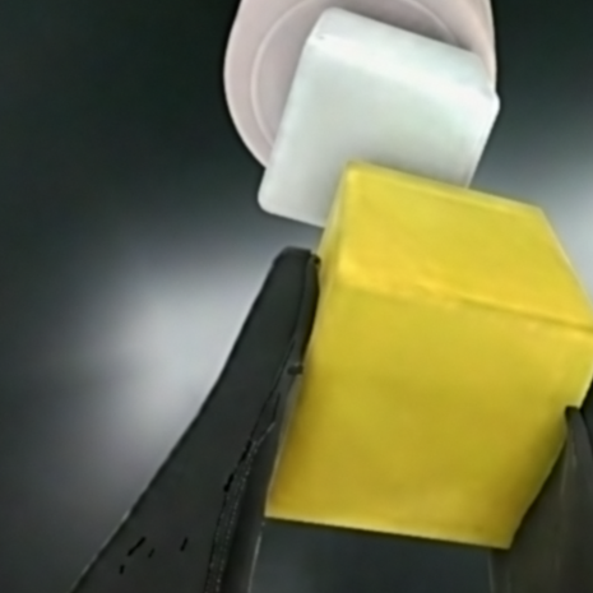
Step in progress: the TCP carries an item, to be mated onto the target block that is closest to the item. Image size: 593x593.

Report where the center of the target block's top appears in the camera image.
(378, 159)

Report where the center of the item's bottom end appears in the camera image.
(415, 272)

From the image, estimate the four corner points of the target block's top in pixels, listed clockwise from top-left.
(309, 40), (503, 103), (438, 262), (255, 214)

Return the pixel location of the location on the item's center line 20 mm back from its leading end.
(424, 351)

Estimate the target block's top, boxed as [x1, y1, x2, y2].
[255, 40, 503, 262]

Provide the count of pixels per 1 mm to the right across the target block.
6.1

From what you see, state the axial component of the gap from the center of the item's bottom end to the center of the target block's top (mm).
3.1

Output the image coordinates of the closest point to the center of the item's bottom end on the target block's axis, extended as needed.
(378, 167)

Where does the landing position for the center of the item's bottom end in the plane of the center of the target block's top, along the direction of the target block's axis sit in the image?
(415, 261)

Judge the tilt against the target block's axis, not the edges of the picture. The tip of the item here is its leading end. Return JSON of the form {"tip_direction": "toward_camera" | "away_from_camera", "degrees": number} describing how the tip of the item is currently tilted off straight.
{"tip_direction": "away_from_camera", "degrees": 3}

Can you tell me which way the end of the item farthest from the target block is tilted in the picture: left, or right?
Right

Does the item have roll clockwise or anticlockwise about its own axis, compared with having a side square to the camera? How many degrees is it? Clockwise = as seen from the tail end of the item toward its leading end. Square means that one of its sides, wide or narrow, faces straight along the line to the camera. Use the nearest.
23° clockwise

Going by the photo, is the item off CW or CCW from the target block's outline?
It's off 2° CCW.

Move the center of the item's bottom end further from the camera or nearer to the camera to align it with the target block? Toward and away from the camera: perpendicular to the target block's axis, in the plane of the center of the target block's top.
Nearer

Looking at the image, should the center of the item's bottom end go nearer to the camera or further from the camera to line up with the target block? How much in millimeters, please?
20.2 mm nearer

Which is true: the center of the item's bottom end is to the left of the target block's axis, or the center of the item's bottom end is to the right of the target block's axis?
Right

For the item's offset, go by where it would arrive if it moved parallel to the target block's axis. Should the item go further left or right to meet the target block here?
left

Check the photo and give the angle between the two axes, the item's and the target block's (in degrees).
3
